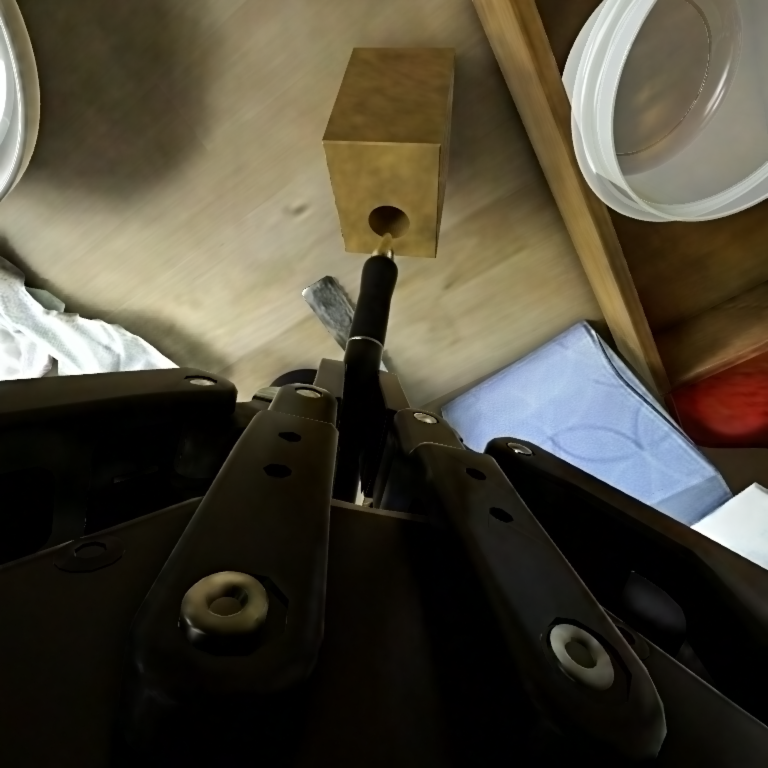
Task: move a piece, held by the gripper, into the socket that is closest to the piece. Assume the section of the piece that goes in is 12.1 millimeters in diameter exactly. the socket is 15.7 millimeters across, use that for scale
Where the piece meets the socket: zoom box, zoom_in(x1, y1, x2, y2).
zoom_in(230, 120, 470, 360)
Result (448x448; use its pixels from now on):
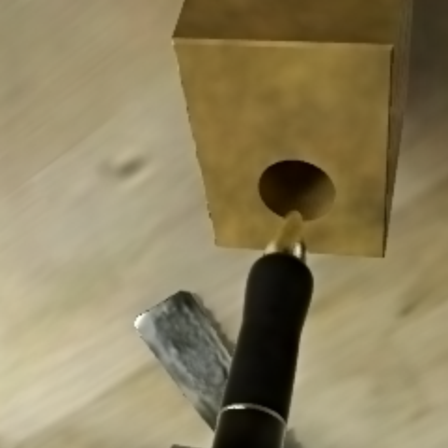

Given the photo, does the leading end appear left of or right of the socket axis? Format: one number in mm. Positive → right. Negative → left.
0

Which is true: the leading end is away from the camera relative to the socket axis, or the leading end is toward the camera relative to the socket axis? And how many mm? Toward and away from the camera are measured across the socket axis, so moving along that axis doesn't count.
toward, 5 mm

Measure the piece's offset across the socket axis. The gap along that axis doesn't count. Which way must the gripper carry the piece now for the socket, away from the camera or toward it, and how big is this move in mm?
Away from the camera, 5 mm.

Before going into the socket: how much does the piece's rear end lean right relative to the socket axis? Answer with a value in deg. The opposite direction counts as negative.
0
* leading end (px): (294, 215)
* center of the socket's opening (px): (297, 191)
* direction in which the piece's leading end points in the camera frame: [0.15, -0.89, 0.43]
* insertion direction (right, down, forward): [0.16, -0.89, 0.44]
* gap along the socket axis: 11 mm
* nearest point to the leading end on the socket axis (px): (288, 232)
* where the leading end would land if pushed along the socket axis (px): (302, 173)
